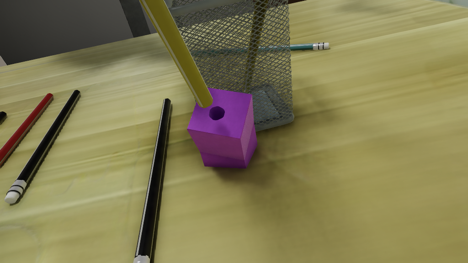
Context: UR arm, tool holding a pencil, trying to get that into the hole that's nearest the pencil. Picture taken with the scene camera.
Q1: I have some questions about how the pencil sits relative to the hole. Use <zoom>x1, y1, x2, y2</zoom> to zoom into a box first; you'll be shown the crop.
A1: <zoom>170, 40, 270, 140</zoom>
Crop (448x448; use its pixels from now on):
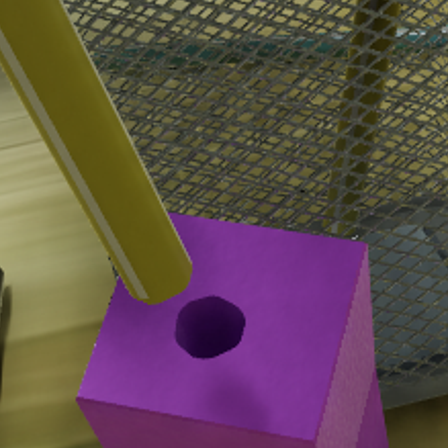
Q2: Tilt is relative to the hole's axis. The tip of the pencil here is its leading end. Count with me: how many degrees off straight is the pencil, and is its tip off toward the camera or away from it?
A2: 16 degrees, toward the camera.
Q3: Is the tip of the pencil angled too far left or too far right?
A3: Too far right
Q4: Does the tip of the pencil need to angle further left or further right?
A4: Further left
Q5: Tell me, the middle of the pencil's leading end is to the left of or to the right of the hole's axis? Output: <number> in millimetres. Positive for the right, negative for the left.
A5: -3.5
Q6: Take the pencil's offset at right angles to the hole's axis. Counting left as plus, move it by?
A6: -3.5 mm
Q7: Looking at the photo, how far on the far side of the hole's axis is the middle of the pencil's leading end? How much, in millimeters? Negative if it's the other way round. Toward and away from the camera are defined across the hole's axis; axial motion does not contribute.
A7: -0.6
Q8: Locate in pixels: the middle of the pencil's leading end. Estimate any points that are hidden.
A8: (161, 279)
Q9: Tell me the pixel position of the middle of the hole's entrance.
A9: (209, 326)
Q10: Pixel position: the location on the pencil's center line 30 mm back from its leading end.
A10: (43, 57)
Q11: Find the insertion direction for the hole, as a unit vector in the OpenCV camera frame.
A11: [0.10, 0.43, 0.90]
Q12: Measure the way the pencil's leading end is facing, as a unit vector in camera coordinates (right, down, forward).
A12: [0.28, 0.60, 0.75]
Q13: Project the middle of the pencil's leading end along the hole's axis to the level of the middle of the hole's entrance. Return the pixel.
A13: (183, 339)
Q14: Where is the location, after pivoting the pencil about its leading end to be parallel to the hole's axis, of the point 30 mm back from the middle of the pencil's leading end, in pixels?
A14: (96, 100)
